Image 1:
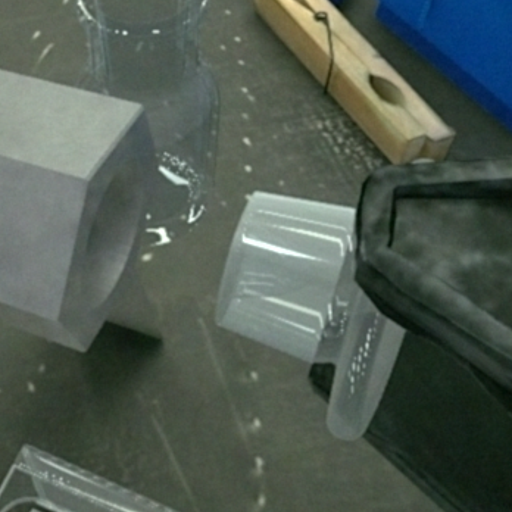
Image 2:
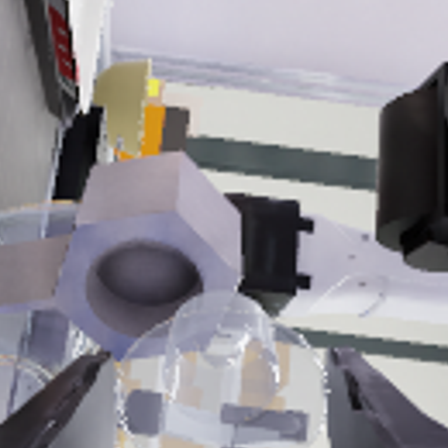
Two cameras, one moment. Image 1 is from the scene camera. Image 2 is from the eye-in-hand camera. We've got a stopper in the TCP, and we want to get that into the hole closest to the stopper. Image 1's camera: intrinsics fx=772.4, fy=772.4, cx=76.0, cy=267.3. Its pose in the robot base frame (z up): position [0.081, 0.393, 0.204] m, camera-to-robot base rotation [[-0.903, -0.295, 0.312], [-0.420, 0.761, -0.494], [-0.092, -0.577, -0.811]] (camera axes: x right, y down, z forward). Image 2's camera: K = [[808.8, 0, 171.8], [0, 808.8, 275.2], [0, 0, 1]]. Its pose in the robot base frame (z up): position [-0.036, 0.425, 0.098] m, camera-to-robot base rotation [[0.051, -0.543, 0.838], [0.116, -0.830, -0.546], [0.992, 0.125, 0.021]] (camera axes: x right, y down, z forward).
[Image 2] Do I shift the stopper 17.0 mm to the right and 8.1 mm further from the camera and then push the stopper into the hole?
Not yet. That move goes the wrong way. Move the stopper 17.0 mm to the left and 8.1 mm further from the camera. Then slide it straight in.
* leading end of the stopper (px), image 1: (237, 258)
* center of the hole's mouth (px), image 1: (114, 234)
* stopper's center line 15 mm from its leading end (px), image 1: (343, 289)
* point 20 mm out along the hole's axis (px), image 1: (223, 268)
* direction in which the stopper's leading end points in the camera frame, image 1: [-0.91, -0.28, 0.32]
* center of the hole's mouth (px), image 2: (144, 290)
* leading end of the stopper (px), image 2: (220, 331)
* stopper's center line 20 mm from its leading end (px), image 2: (221, 398)
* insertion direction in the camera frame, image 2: [0.05, -0.54, 0.84]
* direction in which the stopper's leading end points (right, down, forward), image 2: [0.04, -0.55, 0.83]
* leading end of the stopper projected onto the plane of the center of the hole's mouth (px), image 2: (220, 267)
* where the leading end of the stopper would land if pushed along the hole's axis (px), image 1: (85, 212)
